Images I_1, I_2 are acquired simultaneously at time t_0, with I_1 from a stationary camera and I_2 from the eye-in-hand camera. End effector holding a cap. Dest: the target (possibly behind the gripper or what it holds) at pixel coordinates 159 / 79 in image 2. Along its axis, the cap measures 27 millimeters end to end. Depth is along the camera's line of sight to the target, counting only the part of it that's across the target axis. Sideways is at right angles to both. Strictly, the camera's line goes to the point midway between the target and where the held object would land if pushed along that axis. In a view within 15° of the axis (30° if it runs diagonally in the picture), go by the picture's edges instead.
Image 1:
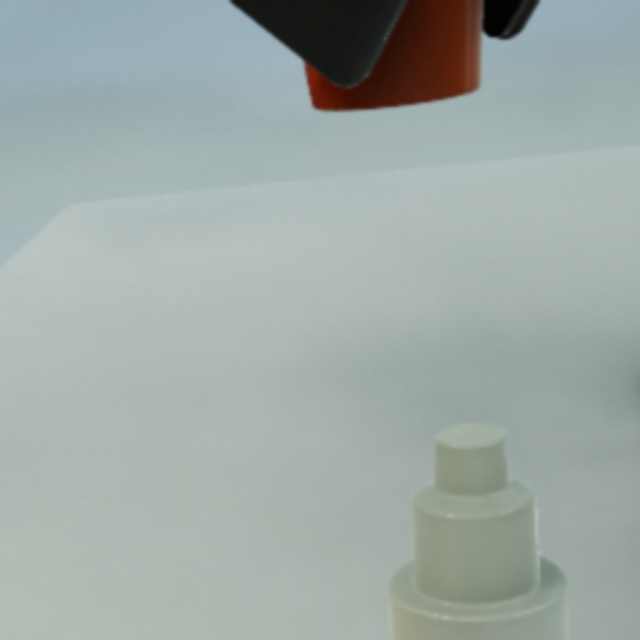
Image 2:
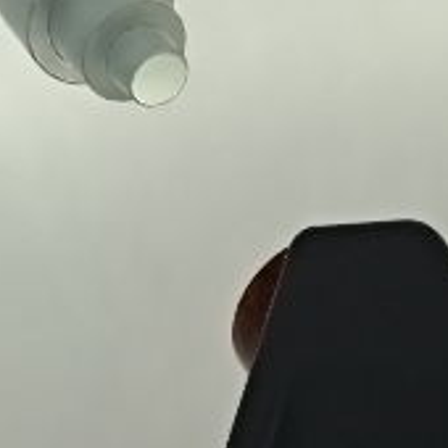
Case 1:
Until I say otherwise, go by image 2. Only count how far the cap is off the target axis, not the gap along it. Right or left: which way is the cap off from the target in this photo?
It's off to the left.
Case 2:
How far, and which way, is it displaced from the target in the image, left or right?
3.7 mm left
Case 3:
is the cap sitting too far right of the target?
no
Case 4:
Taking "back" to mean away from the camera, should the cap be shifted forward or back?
forward
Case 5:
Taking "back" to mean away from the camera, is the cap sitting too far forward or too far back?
too far back
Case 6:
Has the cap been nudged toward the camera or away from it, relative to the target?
Away from it
